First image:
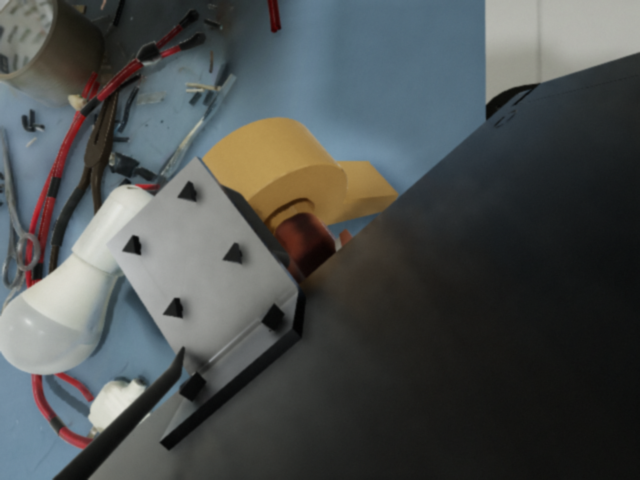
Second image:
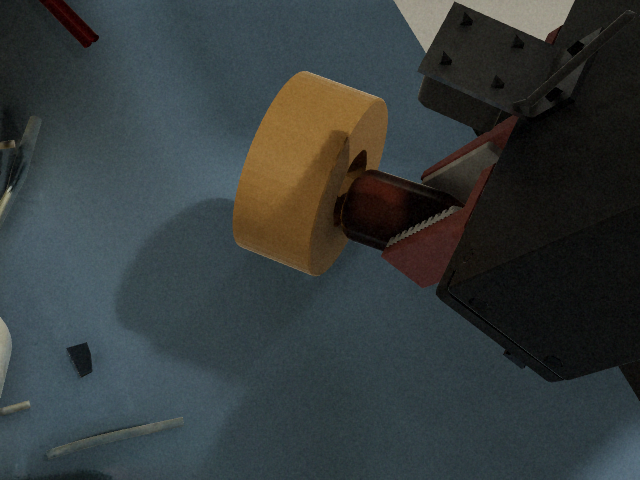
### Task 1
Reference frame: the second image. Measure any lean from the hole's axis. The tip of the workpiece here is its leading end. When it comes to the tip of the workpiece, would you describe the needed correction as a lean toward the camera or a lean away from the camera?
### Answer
Toward

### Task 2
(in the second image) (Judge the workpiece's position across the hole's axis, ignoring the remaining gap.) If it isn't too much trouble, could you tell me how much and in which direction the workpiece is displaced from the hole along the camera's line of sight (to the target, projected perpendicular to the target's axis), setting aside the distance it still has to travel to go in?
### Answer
3.8 mm away from the camera

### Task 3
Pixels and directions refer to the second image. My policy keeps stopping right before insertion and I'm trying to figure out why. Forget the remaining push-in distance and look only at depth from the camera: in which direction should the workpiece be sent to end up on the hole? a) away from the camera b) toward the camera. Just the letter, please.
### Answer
b

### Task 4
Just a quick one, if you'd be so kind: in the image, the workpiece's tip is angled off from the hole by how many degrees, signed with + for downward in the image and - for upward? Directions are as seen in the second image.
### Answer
+2°

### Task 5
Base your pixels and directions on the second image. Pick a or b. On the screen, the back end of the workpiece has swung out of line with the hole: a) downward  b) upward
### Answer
b

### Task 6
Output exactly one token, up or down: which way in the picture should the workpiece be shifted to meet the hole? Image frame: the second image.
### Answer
up

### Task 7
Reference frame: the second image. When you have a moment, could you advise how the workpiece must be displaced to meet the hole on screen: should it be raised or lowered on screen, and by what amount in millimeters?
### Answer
Raised, 3.9 mm

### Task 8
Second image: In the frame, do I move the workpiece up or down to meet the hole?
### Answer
up
